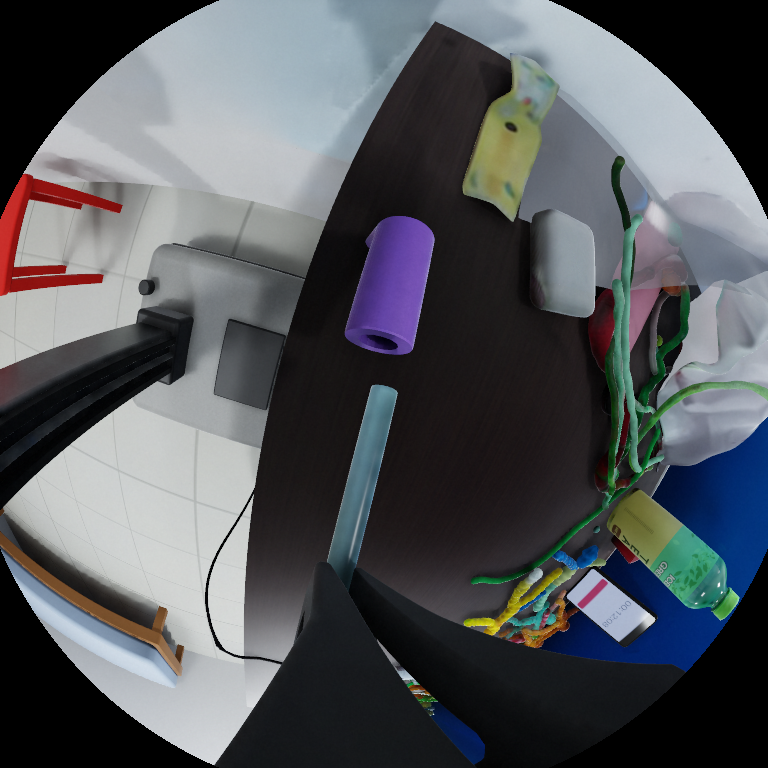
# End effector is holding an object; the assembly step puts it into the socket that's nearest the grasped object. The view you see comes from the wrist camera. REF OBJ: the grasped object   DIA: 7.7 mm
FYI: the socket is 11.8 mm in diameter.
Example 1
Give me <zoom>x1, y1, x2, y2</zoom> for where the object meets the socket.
<zoom>320, 280, 550, 510</zoom>
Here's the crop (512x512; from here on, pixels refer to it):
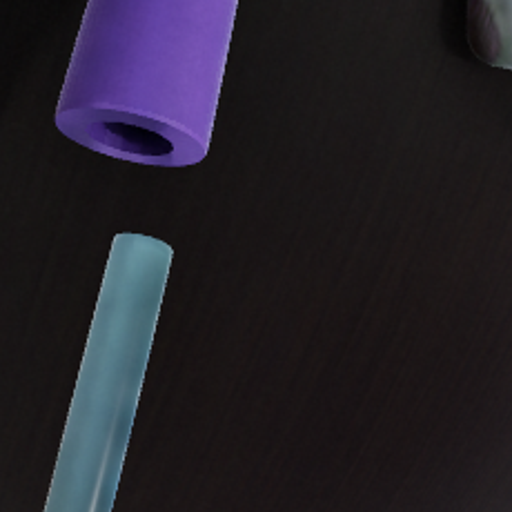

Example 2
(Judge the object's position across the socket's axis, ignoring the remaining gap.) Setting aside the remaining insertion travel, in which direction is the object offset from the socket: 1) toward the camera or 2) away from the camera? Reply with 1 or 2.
2

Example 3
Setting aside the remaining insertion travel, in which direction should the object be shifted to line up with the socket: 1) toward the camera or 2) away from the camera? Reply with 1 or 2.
1

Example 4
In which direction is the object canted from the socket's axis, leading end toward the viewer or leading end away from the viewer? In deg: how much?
Away, 9°
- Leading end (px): (143, 245)
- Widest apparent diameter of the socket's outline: 91 px
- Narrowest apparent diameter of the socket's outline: 27 px
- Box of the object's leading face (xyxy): [114, 233, 172, 256]
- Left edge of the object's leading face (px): (114, 237)
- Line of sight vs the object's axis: 72°
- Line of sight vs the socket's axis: 72°
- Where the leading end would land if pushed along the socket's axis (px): (164, 151)
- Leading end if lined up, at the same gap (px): (106, 234)
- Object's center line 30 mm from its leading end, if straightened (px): (90, 475)
